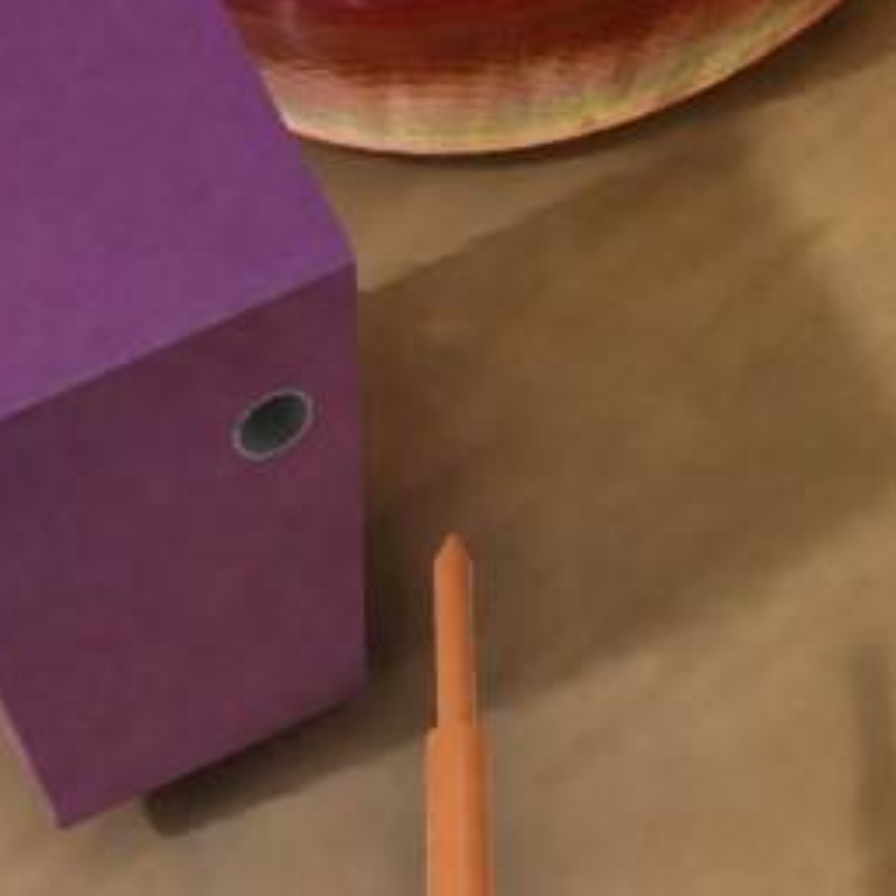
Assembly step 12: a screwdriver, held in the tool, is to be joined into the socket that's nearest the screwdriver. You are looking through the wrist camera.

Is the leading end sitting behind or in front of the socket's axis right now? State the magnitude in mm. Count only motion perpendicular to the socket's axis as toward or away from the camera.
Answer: Behind, 3 mm
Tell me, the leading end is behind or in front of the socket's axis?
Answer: Behind
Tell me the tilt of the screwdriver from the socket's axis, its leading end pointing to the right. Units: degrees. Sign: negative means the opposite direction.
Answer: 25
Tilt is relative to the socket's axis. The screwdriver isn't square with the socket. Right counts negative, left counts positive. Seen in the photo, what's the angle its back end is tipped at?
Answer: 25°
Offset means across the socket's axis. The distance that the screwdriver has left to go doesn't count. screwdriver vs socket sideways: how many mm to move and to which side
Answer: 7 mm, left
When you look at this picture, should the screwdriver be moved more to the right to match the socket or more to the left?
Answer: left
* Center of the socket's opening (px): (273, 424)
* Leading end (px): (452, 537)
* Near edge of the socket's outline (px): (260, 403)
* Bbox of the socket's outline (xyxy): [237, 393, 308, 454]
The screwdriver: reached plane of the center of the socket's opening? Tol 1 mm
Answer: No
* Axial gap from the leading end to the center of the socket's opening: 13 mm
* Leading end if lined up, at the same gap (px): (351, 573)
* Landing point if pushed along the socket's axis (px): (374, 391)
